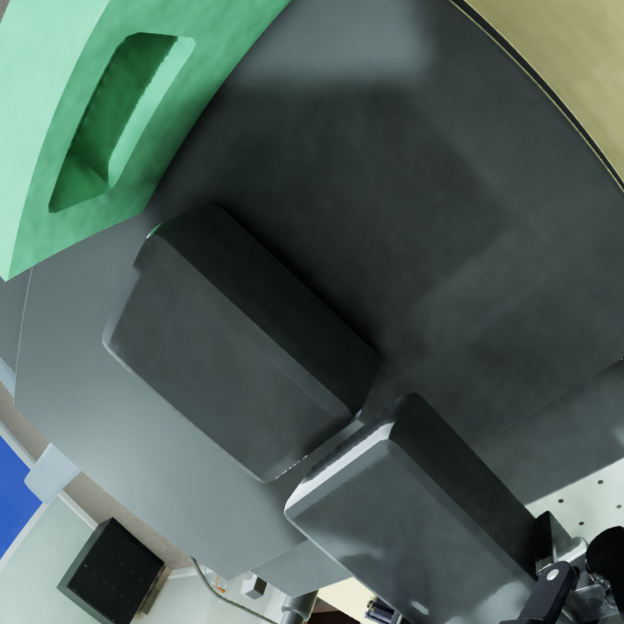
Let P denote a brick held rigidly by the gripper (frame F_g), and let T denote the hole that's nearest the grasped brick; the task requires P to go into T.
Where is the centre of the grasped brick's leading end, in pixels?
x=340, y=451
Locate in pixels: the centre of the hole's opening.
x=115, y=124
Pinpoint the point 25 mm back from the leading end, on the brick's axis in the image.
x=388, y=497
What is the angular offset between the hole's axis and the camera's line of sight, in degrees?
57
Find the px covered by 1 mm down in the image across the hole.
3.3
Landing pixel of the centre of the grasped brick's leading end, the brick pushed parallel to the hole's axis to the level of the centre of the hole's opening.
x=78, y=208
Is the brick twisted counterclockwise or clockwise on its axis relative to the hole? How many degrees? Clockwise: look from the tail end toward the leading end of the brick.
1 degree clockwise
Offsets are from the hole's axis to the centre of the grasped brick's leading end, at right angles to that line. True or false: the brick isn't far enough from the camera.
False
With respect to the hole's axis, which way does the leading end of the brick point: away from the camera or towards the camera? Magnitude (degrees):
8 degrees away
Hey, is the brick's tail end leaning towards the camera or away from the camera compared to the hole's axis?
towards
